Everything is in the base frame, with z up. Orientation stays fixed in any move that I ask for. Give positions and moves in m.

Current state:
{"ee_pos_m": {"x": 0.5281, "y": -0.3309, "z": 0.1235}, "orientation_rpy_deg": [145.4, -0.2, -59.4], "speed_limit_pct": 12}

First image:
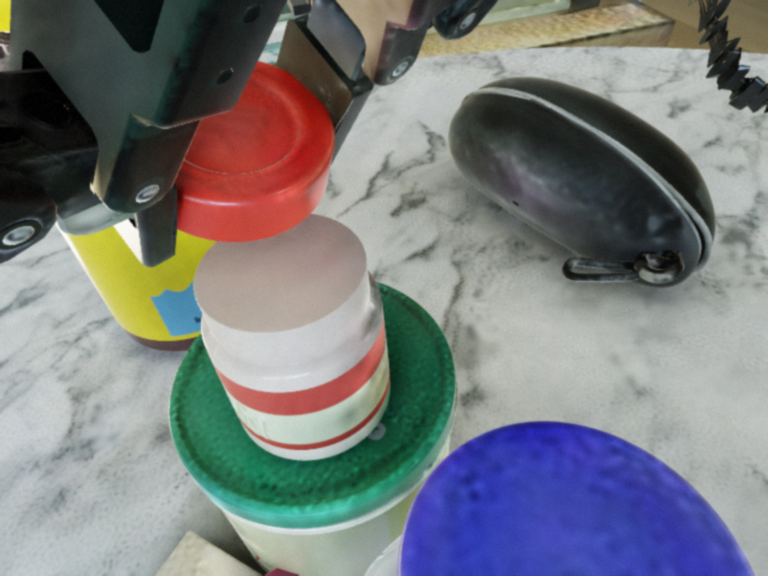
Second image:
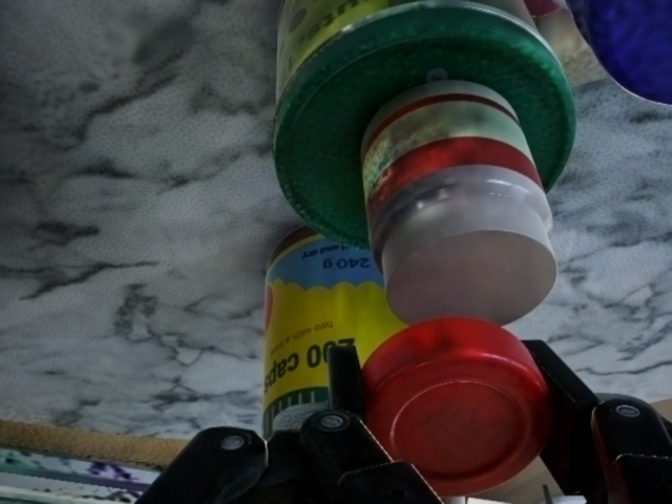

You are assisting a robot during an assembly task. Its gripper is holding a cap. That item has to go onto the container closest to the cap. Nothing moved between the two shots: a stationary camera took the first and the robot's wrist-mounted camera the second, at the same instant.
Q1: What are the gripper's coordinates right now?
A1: {"x": 0.5281, "y": -0.3309, "z": 0.1235}

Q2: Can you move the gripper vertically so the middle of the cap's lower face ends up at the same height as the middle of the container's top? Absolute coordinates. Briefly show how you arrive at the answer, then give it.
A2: Now at {"x": 0.5281, "y": -0.3309, "z": 0.1235}
Move by {"x": 0.0000, "y": 0.0000, "z": -0.0157}
x: 0.5281 + 0.0000 = 0.5281
y: -0.3309 + 0.0000 = -0.3309
z: 0.1235 - 0.0157 = 0.1078
=> {"x": 0.5281, "y": -0.3309, "z": 0.1078}

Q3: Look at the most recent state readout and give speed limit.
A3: 12%
